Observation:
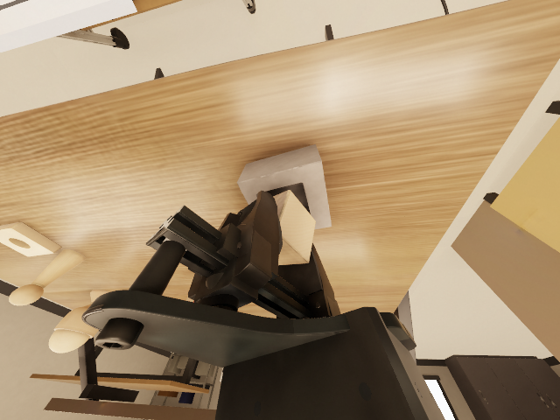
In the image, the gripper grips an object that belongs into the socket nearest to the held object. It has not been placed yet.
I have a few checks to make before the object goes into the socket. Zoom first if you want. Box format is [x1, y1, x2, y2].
[210, 150, 310, 250]
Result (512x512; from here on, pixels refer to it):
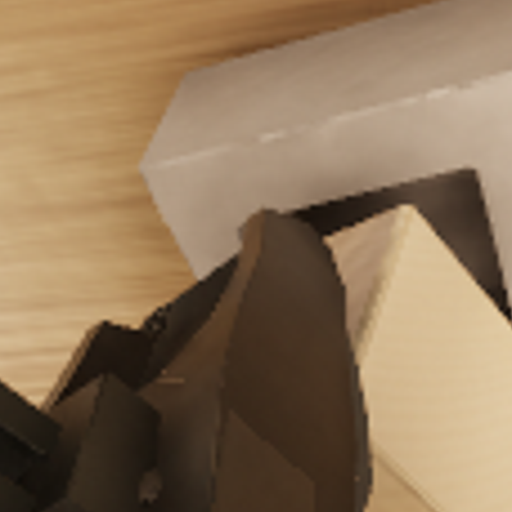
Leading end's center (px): (386, 319)
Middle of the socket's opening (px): (384, 296)
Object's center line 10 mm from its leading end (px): (366, 379)
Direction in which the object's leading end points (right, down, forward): [0.26, -0.73, 0.63]
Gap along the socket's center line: 4.5 mm
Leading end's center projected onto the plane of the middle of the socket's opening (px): (386, 298)
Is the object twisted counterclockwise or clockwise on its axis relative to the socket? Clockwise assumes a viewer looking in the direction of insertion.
Counterclockwise
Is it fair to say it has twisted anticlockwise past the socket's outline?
Yes
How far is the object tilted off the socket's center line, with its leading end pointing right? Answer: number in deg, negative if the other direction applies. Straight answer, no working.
13
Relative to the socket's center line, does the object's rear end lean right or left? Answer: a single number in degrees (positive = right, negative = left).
-13
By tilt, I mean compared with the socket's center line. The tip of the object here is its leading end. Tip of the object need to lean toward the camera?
No
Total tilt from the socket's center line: 16°
